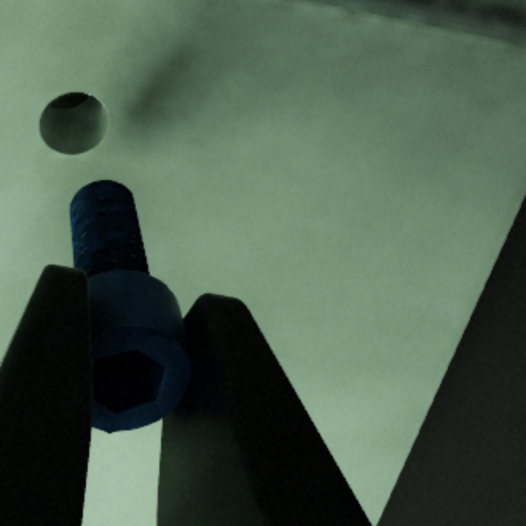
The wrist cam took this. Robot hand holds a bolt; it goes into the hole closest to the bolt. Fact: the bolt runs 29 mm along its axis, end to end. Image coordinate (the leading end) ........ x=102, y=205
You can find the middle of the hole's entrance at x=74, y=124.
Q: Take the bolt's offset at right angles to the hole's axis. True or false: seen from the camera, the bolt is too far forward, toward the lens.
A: False
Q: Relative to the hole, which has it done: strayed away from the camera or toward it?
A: away
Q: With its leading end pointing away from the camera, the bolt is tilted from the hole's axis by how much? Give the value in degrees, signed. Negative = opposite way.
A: 0
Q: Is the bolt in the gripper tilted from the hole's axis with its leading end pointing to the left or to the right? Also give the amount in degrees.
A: 4° right
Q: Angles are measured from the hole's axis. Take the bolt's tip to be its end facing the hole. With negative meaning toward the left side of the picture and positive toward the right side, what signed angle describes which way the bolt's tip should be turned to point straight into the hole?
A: -4°
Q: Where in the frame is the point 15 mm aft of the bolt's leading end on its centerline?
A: x=112, y=284
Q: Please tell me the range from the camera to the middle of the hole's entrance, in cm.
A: 10.4 cm
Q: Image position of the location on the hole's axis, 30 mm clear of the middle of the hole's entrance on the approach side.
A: x=107, y=262
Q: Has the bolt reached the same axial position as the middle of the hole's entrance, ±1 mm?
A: no
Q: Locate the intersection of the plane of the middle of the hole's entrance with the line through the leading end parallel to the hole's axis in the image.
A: x=92, y=165
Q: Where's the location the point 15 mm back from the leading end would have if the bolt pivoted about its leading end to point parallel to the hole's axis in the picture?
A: x=121, y=281
